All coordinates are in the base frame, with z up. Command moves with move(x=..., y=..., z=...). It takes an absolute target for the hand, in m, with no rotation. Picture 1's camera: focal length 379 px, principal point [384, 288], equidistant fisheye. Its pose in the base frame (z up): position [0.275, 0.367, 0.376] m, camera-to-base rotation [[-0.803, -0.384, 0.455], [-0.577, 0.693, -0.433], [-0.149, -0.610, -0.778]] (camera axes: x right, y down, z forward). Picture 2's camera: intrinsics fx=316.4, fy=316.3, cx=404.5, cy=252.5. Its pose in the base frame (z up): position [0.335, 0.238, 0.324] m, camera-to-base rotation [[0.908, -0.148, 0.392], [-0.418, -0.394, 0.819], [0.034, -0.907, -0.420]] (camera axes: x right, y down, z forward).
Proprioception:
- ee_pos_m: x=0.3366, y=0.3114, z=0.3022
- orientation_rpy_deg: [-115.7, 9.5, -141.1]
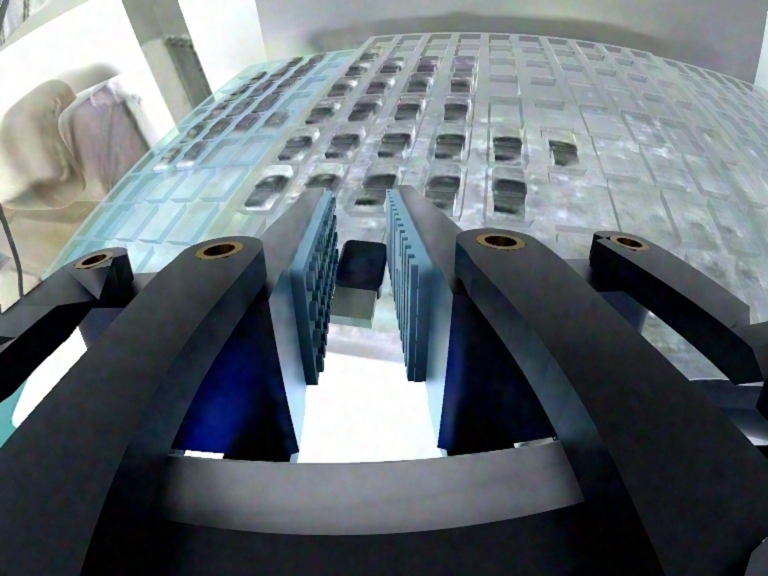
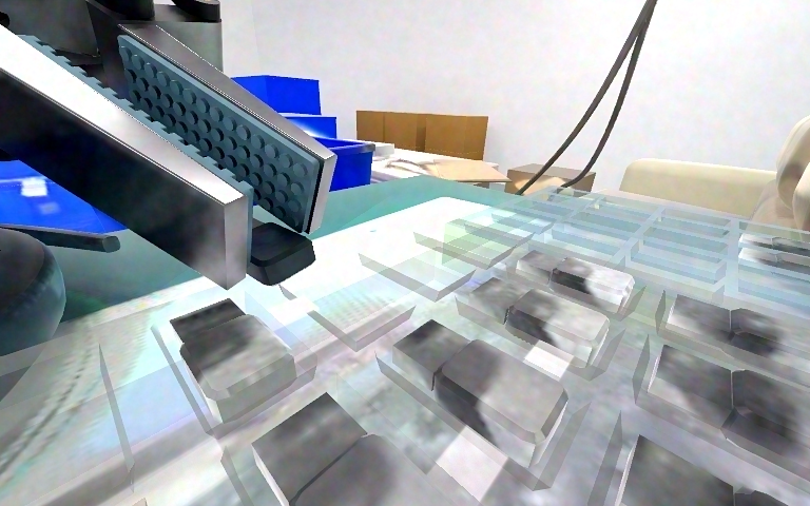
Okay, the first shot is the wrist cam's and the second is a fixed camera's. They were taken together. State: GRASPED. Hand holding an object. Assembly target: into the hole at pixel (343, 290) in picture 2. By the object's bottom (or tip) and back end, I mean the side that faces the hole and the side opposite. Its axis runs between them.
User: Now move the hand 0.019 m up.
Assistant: move(x=0.3366, y=0.3114, z=0.3212)
